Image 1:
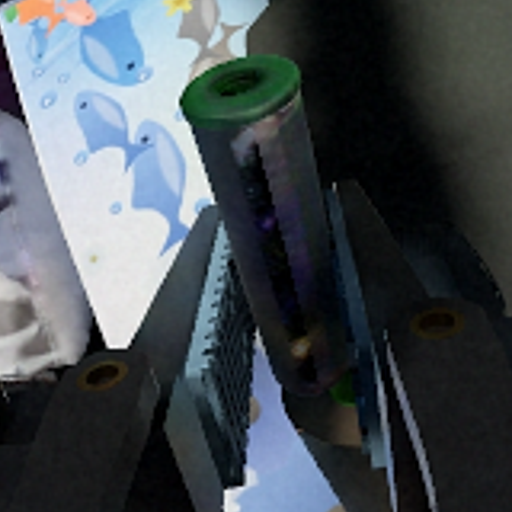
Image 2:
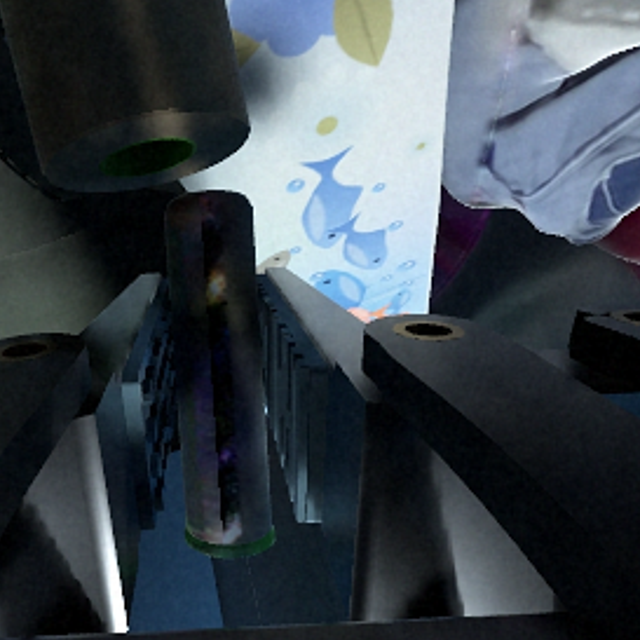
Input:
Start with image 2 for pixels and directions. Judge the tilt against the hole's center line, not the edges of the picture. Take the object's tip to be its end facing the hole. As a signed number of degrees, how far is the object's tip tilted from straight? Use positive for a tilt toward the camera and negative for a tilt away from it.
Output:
-4°

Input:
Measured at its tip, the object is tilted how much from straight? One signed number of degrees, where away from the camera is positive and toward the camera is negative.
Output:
+4°

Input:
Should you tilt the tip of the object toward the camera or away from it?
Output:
toward

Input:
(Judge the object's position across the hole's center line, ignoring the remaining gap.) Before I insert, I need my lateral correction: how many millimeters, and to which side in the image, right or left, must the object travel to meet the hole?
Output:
9.8 mm, left

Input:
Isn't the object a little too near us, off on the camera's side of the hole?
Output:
Yes

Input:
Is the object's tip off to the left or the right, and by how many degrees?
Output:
The right, 10°

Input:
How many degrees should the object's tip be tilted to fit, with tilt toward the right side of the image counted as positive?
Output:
-10°
